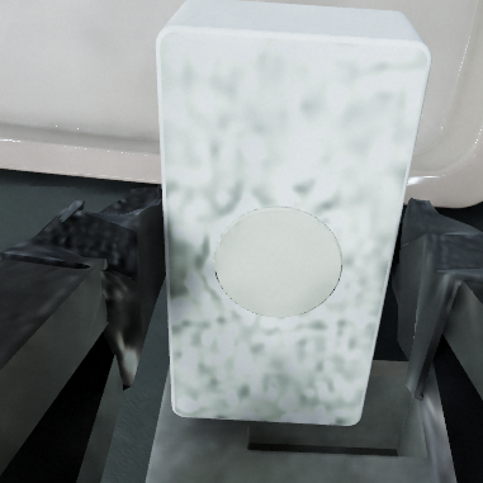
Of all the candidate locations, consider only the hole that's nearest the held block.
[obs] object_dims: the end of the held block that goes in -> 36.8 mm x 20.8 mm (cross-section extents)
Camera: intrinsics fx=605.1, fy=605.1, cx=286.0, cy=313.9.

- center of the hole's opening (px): (338, 411)
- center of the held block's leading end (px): (268, 386)
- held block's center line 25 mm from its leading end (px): (274, 287)
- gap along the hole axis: 2.7 mm
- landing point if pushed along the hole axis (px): (267, 395)
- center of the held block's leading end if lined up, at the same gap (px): (340, 403)
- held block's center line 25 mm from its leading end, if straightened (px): (275, 293)
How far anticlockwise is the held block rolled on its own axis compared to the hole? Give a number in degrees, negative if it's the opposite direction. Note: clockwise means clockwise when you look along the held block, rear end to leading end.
-1
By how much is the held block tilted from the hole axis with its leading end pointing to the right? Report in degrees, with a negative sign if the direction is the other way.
1
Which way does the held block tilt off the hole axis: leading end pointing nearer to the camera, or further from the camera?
nearer
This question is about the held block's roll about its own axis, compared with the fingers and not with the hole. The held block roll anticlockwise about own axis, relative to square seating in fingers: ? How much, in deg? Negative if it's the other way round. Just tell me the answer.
0
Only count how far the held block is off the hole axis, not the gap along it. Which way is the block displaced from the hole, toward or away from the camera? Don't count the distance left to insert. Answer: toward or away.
away
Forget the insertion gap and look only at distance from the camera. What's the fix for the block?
Move it toward the camera.
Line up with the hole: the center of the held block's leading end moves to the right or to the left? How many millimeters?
15.3 mm right
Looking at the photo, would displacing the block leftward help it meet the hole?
No
